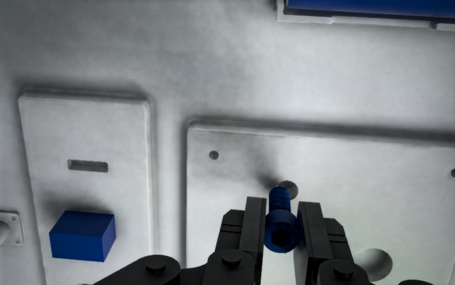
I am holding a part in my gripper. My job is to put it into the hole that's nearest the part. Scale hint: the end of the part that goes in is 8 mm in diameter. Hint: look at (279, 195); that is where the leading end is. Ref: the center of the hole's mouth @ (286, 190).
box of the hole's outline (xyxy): [275, 181, 297, 200]
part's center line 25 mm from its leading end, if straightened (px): (279, 233)
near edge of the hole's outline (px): (286, 180)
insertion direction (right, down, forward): [0.09, -0.41, 0.91]
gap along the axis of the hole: 4 mm
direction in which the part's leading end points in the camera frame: [0.08, -0.40, 0.91]

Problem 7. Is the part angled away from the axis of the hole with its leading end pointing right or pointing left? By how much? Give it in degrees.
0°

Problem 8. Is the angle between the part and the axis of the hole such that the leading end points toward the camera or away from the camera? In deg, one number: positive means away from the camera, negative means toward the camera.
1
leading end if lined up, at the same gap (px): (286, 195)
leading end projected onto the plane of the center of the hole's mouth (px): (279, 190)
